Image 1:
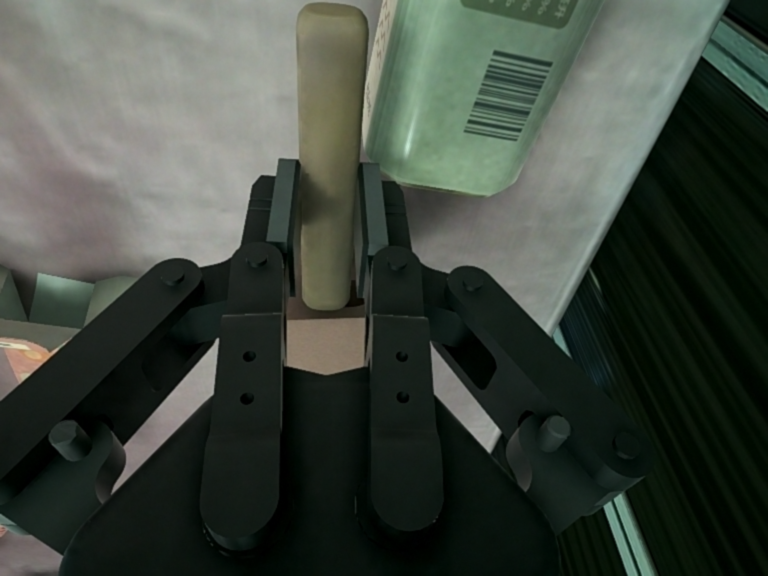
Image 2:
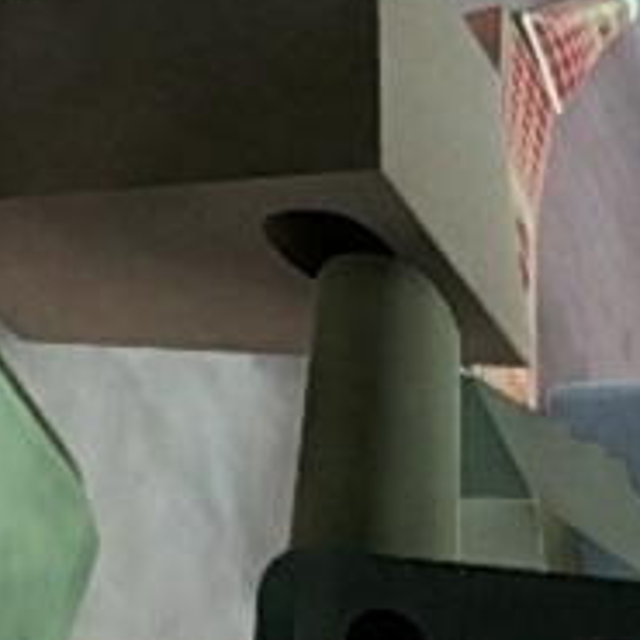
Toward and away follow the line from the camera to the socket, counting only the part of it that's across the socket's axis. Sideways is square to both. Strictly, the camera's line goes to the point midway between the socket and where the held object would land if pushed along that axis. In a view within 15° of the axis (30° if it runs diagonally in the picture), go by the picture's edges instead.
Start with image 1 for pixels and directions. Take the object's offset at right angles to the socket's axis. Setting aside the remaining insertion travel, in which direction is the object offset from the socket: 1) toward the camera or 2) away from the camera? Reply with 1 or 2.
1

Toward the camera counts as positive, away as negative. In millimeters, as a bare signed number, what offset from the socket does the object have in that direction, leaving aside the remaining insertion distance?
2.2

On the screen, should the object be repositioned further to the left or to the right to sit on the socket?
It should be repositioned further to the right.

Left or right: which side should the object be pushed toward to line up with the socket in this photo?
right

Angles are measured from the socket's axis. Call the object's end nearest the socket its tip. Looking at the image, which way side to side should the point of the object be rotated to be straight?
Right
